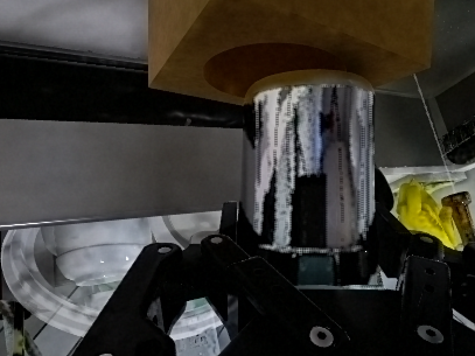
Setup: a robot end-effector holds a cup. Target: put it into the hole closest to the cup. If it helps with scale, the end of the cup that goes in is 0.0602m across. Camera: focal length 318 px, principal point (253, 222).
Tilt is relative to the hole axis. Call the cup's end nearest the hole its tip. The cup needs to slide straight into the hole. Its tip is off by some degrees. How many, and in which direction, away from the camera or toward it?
4.1 degrees, toward the camera.
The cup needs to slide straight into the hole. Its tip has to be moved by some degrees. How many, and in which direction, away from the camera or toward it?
4.1 degrees, away from the camera.
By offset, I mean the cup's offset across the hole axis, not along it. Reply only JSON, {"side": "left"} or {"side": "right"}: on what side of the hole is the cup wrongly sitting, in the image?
{"side": "right"}
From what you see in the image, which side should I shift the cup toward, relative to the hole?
The left
